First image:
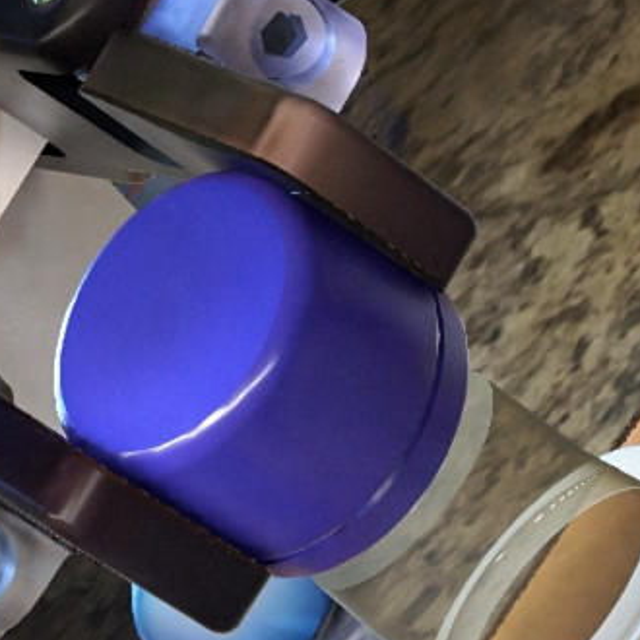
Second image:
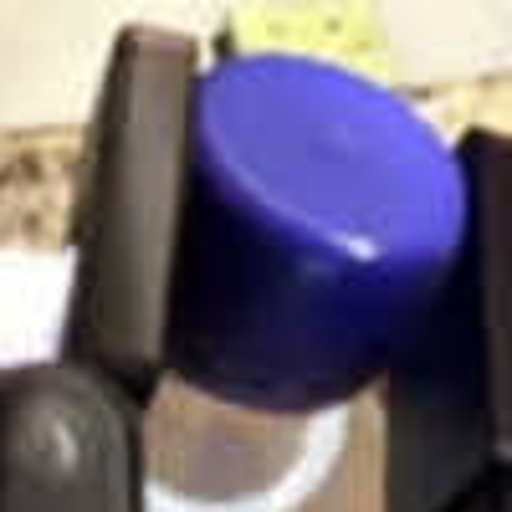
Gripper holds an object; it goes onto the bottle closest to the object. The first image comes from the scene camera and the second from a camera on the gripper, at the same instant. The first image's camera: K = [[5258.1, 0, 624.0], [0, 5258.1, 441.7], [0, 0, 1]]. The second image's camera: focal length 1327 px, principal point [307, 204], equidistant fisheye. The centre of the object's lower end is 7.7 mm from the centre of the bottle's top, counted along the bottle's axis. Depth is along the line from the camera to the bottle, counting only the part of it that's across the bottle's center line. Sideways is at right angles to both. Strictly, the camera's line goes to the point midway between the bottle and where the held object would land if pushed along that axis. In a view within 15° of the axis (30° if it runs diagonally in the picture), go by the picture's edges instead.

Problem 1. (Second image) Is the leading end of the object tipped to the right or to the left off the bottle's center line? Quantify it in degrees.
1° left

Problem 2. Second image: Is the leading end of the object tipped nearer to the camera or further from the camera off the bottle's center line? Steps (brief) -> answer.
Leading end at [250, 301]
20 mm back along its center line: [326, 156]
If it were straight, that would be at [298, 205]
The difference has a component of 63.9 px further from the camera
At about 9.46 px/mm, that's 63.9 / 9.46 = 6.8 mm
Its tail end leans asin(6.8 / 20) = 20° that way, so its leading end points nearer to the camera
So: Nearer
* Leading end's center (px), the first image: [338, 422]
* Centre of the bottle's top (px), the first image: [399, 479]
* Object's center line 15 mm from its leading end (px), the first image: [223, 349]
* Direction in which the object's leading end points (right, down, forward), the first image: [0.60, 0.40, 0.69]
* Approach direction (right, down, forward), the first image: [0.70, 0.58, 0.42]
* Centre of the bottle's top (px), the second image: [240, 332]
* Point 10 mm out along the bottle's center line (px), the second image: [260, 292]
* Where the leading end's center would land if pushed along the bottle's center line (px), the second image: [235, 331]
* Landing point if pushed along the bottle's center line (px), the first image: [403, 474]
